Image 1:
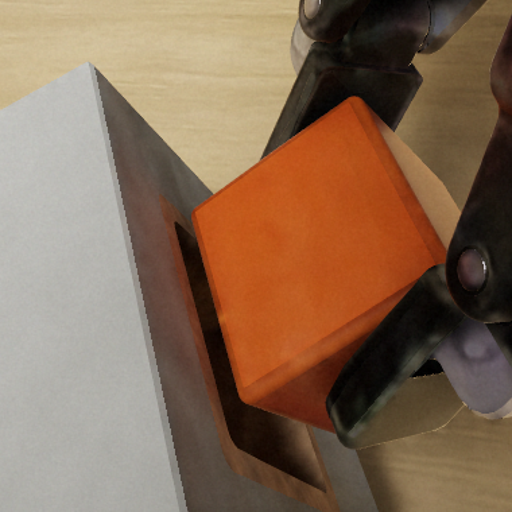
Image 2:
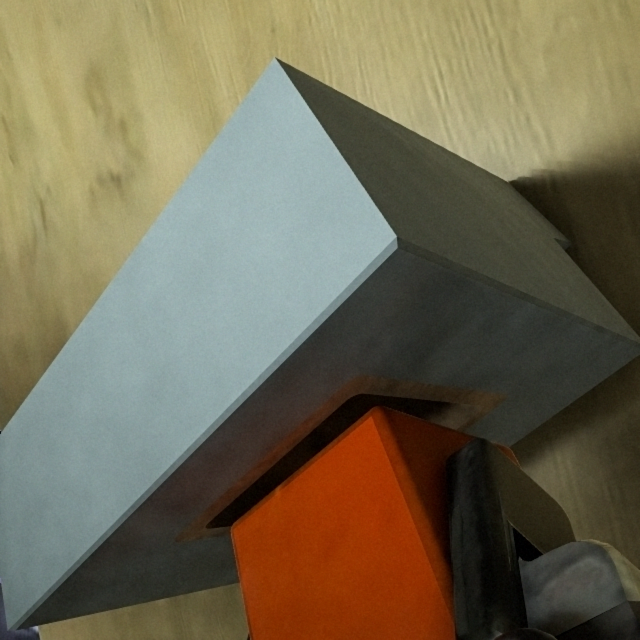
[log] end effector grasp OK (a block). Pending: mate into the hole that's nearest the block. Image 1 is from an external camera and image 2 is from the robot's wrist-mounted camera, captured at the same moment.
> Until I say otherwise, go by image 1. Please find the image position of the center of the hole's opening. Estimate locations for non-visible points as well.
(251, 358)
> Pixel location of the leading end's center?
(271, 329)
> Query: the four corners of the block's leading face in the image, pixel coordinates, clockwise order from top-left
(184, 209), (295, 277), (358, 447), (235, 406)
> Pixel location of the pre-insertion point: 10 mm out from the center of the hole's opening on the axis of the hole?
(299, 334)
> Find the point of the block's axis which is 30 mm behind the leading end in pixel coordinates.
(404, 244)
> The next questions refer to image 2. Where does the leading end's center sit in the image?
(373, 482)
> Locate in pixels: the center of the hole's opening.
(351, 464)
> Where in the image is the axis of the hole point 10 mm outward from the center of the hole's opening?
(374, 512)
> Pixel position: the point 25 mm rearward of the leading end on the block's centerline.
(424, 621)
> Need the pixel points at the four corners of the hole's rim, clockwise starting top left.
(200, 529), (354, 392), (486, 406), (349, 511)
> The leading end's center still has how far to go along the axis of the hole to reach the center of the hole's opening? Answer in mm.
6 mm
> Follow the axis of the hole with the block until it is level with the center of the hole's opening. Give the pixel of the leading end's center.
(360, 455)
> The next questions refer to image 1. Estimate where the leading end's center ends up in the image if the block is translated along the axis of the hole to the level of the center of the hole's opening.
(245, 342)
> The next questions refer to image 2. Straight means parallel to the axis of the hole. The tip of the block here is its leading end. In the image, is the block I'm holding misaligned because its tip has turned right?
Yes
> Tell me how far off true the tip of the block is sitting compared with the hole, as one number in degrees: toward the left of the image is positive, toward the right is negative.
-6°
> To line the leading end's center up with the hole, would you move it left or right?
left
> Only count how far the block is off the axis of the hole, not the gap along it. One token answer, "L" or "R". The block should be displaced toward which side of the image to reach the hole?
L
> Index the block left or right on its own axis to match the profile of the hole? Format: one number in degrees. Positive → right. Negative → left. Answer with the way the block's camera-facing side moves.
-1
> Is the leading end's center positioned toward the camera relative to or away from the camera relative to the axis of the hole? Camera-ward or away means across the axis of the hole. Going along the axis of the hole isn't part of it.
toward
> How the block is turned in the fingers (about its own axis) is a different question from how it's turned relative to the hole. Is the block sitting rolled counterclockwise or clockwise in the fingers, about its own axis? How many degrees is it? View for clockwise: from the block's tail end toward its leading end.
counterclockwise, 1°
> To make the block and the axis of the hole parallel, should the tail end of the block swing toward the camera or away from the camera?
away
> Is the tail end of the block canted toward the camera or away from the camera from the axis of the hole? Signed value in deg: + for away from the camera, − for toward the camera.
-9
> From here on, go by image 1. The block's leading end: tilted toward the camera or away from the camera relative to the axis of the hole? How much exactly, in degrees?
away, 10°
